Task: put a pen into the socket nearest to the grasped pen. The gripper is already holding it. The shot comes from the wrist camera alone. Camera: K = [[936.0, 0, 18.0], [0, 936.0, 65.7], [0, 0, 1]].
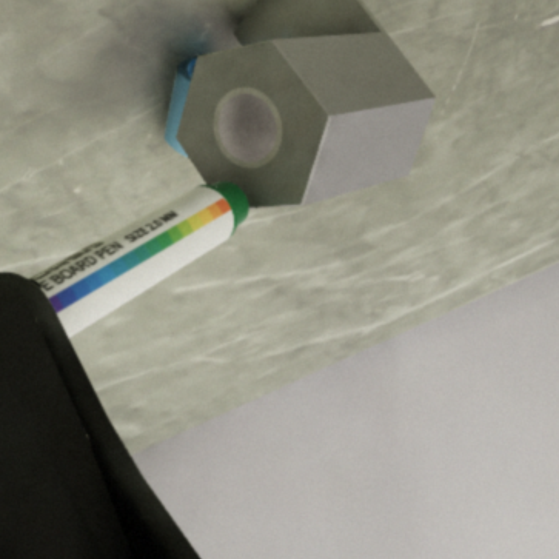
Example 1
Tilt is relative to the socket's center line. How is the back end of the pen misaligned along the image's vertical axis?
Tilted down
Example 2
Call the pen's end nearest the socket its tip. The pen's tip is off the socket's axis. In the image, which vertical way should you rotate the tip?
Down
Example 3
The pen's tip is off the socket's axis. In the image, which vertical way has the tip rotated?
Up
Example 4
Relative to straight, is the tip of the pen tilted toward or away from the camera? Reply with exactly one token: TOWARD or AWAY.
AWAY
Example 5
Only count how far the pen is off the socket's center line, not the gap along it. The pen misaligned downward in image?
Yes
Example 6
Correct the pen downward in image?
No
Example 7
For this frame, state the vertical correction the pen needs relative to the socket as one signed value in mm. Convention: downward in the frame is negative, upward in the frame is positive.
+12.9 mm
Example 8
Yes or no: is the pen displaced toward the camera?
No
